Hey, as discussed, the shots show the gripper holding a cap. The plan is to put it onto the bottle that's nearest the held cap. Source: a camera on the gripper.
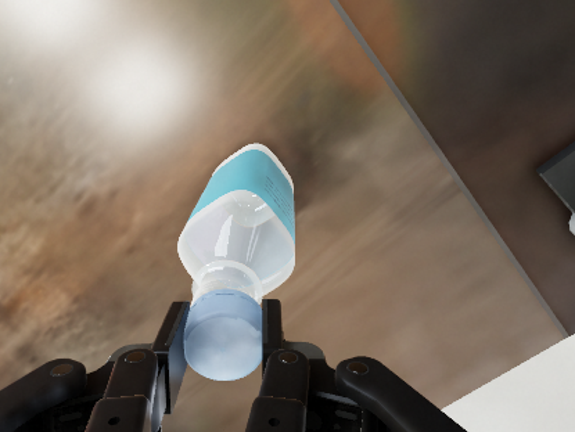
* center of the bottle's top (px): (221, 315)
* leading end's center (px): (226, 321)
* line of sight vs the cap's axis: 36°
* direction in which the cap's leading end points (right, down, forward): [0.00, -0.31, 0.95]
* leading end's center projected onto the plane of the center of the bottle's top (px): (229, 309)
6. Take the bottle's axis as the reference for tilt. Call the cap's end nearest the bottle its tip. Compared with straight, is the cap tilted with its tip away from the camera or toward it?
It's tilted with its tip away from the camera.
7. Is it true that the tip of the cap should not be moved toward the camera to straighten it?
No
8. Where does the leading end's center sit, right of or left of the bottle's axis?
right
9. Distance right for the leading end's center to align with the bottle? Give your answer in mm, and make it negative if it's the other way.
-2.5
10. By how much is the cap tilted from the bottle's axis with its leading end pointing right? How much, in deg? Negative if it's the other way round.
-4
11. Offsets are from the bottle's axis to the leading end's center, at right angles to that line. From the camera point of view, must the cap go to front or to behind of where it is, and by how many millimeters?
To behind, 3.5 mm
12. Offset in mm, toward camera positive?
3.5 mm
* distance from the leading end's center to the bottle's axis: 4.3 mm
